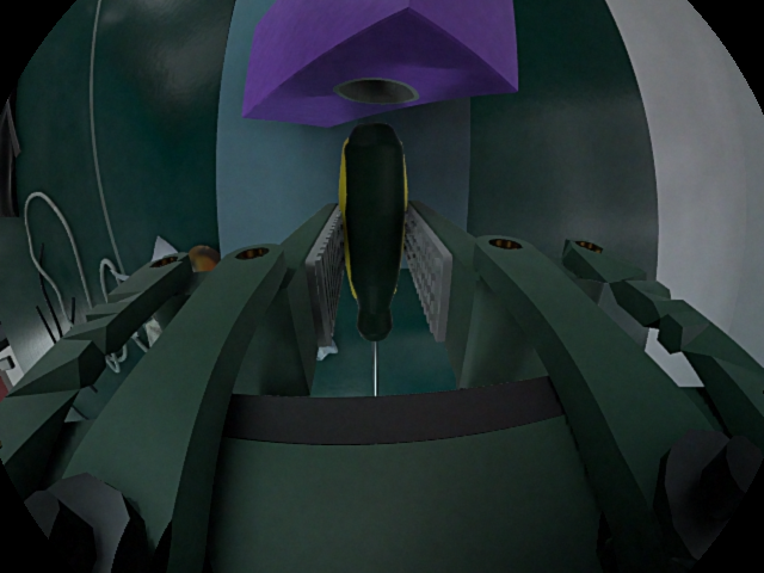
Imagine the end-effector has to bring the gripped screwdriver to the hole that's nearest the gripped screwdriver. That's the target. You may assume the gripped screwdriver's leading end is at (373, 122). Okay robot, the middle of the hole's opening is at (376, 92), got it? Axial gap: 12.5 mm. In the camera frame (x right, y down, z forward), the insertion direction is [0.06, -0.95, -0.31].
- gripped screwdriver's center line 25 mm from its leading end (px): (373, 185)
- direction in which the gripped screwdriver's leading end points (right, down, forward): [0.00, -0.92, -0.40]
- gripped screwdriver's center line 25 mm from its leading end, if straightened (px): (369, 185)
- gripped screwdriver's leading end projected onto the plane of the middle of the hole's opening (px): (375, 93)
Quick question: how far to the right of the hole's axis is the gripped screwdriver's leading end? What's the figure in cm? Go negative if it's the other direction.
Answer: -0.1
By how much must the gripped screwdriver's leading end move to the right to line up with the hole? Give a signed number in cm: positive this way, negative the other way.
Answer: 0.1
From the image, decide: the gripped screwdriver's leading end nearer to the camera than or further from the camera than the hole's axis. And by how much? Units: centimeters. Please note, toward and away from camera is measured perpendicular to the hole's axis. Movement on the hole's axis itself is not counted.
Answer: 0.1 cm further
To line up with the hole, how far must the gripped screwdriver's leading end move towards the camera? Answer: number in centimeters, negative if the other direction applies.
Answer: 0.1
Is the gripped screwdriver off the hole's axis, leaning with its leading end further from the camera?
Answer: no
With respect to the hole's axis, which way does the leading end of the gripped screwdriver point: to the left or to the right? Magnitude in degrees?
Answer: 3° left
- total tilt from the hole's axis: 6°
